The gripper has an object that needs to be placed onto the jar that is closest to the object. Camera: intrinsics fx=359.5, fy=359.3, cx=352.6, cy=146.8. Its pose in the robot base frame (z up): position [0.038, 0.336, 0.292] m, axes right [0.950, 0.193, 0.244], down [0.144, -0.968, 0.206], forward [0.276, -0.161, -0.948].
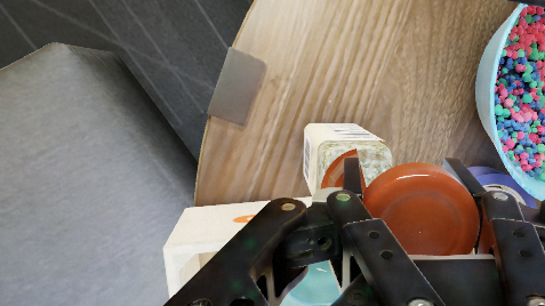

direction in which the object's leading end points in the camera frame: [-0.04, -0.24, 0.97]

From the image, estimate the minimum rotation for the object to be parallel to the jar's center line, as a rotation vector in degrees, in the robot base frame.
[-4, 12, 0]

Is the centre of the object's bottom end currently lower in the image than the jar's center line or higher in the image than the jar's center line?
higher
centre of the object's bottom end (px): (413, 216)
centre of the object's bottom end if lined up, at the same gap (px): (394, 225)
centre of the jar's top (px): (368, 194)

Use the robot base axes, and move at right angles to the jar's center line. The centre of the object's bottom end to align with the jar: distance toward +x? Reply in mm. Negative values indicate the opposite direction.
-6.8
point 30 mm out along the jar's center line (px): (389, 219)
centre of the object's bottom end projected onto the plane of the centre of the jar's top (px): (383, 187)

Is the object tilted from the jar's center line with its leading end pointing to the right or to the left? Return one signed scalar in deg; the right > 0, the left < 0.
+12

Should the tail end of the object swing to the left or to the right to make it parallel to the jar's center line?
right
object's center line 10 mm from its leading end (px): (418, 228)
